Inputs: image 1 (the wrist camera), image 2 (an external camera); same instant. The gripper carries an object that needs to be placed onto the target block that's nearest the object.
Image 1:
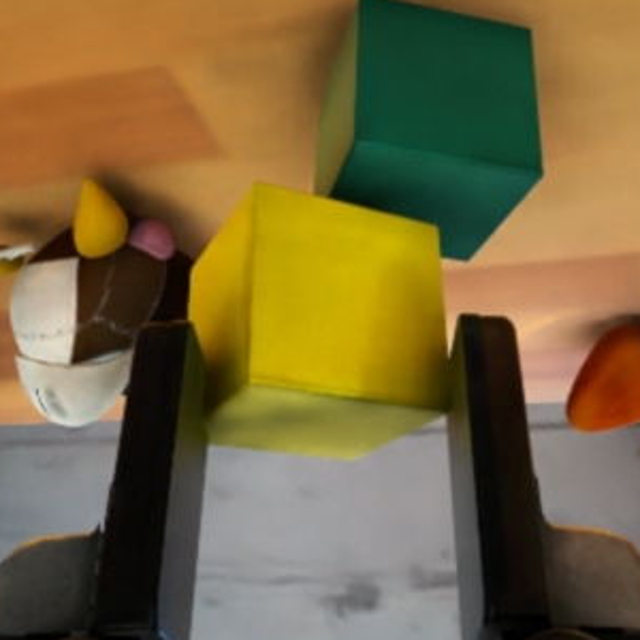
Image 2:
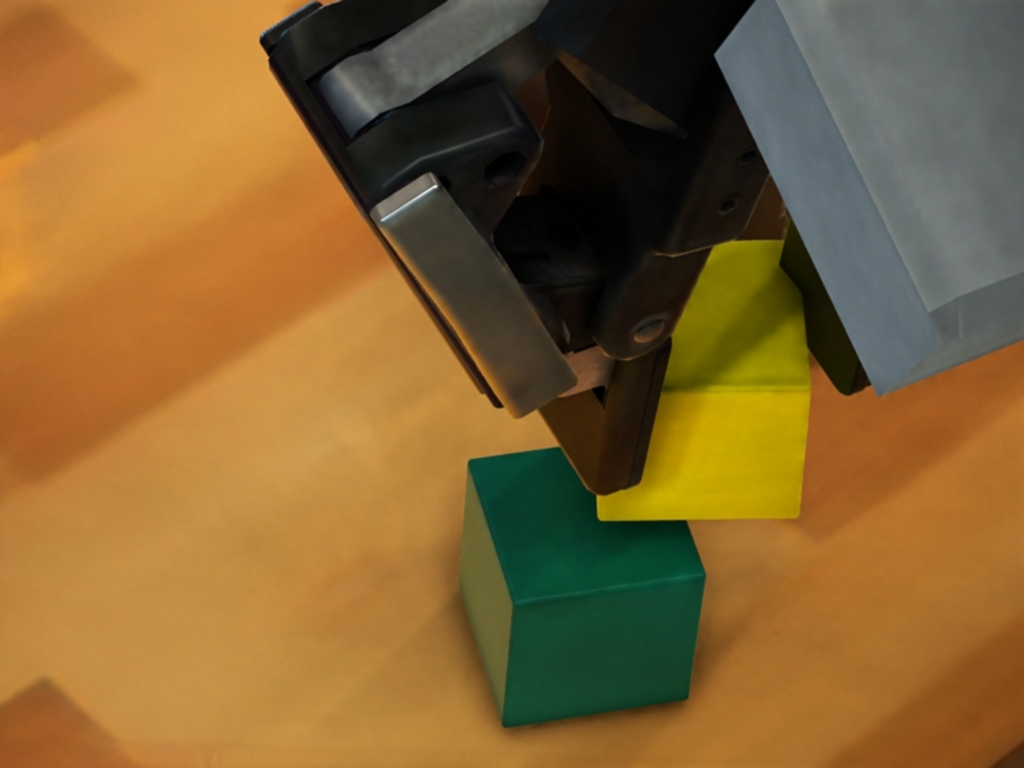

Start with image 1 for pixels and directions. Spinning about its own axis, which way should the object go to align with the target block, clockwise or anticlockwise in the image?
It should go anticlockwise.
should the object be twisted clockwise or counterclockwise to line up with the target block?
counterclockwise
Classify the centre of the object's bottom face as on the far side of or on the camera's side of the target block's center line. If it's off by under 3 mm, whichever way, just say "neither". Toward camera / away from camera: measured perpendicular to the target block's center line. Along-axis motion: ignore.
neither
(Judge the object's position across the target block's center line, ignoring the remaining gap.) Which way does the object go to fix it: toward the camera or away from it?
Away from the camera, 1 mm.
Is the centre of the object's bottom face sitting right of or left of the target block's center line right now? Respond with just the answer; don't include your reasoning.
Left
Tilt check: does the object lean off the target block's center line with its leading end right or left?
Left
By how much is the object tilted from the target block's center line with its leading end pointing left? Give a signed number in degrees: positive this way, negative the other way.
3
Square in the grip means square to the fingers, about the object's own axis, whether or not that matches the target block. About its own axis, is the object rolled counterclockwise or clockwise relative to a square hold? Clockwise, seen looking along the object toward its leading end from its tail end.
Clockwise
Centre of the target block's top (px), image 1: (418, 210)
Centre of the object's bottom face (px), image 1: (309, 246)
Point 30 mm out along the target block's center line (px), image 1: (419, 389)
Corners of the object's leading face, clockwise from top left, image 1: (255, 178), (439, 224), (349, 299), (190, 267)
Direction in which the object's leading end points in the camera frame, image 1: [-0.01, -0.89, 0.45]
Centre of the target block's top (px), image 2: (585, 515)
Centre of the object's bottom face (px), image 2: (693, 446)
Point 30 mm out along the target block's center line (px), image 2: (601, 373)
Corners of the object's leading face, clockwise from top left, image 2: (590, 375), (785, 372), (799, 520), (597, 523)
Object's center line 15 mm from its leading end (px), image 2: (697, 378)
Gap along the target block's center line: 8 mm
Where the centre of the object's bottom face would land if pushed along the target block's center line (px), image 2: (688, 482)
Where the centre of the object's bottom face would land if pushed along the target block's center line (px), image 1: (311, 204)
